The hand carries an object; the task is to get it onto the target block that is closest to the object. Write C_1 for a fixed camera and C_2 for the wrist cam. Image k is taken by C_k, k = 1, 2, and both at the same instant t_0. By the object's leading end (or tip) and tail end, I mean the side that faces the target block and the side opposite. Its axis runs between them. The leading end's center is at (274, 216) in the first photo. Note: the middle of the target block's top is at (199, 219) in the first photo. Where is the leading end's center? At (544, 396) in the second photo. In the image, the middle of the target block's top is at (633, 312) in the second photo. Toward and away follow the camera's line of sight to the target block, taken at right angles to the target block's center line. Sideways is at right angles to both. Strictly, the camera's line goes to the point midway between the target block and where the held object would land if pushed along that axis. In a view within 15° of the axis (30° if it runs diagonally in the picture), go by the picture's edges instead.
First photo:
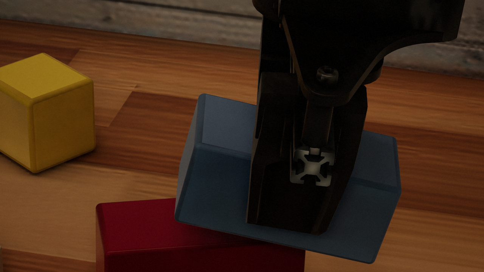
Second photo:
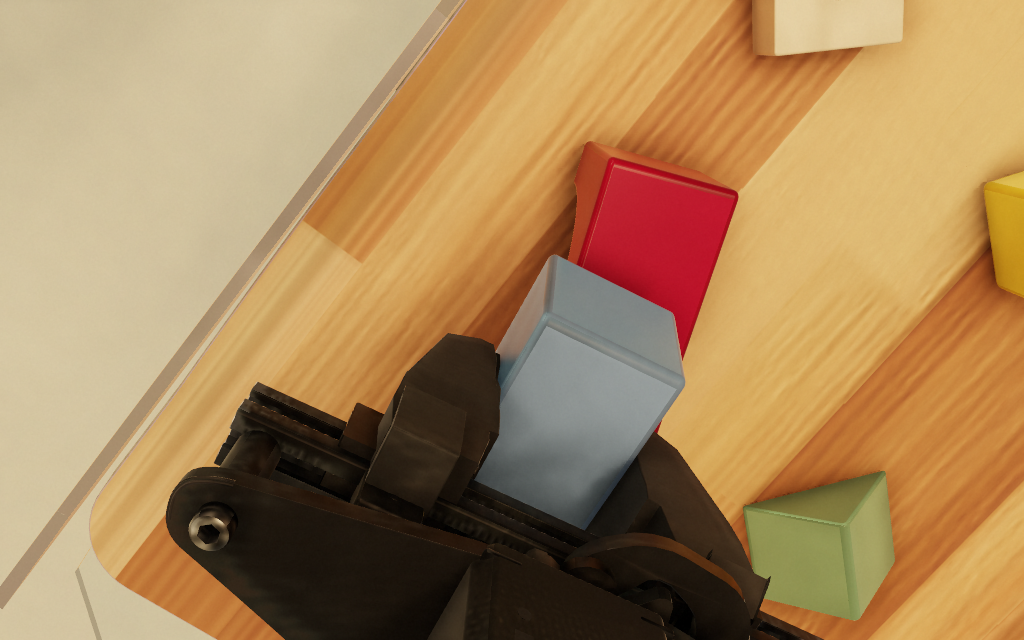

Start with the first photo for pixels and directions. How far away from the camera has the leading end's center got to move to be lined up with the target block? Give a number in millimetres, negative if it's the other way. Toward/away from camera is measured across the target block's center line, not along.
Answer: +11.6
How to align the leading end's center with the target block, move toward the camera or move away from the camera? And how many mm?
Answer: away, 11.6 mm
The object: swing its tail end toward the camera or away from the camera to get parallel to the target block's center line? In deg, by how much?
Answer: away, 6°
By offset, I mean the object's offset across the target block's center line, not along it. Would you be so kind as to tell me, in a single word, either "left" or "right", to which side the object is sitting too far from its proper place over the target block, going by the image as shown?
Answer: right
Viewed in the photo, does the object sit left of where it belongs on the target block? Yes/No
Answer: No
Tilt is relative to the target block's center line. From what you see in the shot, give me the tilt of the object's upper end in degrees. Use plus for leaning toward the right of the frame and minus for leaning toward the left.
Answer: 13°
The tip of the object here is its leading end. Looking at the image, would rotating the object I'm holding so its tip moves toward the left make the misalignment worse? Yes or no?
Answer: Yes
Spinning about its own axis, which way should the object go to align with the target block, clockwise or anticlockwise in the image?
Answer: It should go anticlockwise.
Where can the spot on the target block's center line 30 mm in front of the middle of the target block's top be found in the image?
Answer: (200, 132)
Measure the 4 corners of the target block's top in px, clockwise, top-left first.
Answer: (94, 201), (287, 187), (307, 237), (104, 253)
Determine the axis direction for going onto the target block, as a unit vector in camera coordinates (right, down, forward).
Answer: [-0.02, 0.88, 0.48]
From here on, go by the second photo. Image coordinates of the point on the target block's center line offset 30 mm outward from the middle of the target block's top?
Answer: (670, 358)
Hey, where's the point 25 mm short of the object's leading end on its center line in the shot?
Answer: (536, 467)
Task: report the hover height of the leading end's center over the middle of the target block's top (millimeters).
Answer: 8.8 mm
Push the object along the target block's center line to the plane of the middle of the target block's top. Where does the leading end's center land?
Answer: (538, 381)
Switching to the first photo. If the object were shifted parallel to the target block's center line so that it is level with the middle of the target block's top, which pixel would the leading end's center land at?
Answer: (273, 241)
